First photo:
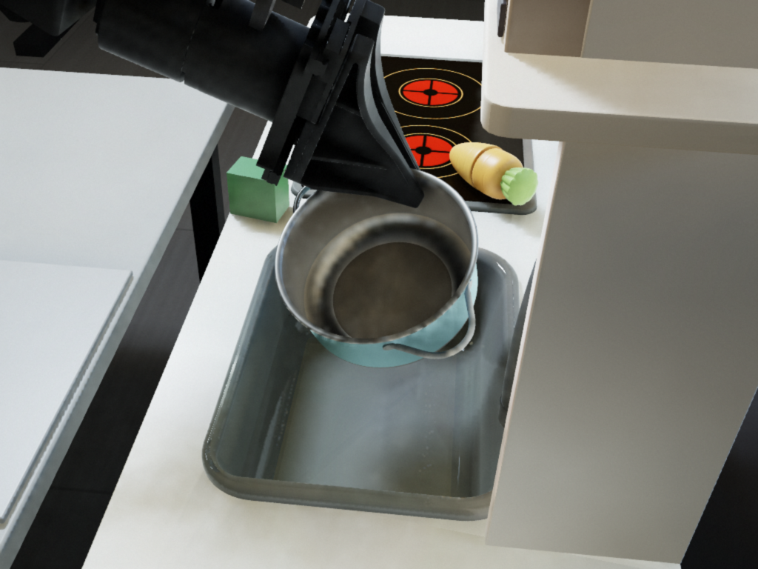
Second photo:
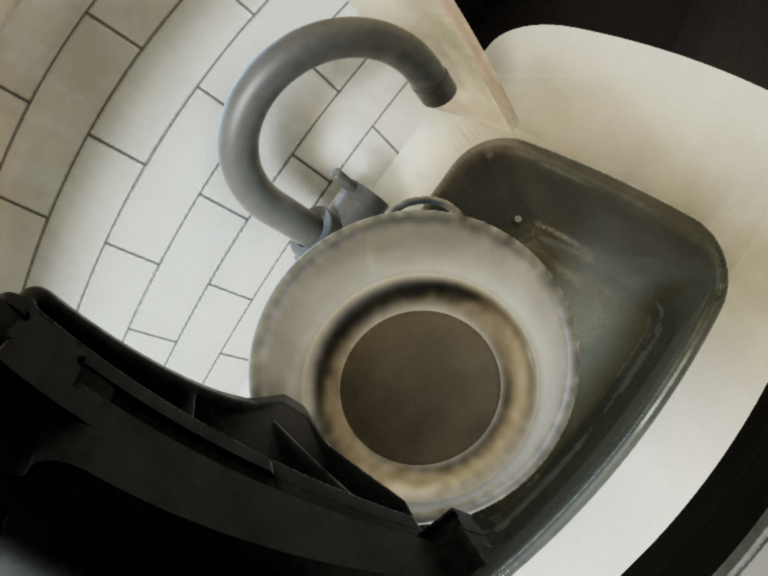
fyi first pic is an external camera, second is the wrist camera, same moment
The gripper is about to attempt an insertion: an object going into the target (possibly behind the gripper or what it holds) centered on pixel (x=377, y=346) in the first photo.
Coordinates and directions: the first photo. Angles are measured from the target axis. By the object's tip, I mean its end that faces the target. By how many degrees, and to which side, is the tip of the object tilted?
13° to the right
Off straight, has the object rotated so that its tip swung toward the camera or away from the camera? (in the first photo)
Away from the camera
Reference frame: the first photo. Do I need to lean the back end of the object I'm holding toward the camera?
No.
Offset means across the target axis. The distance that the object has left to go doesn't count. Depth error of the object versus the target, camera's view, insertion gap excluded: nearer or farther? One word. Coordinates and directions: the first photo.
farther
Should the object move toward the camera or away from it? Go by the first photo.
toward
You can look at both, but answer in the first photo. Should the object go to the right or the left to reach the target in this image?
The left
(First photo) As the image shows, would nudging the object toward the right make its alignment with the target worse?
Yes
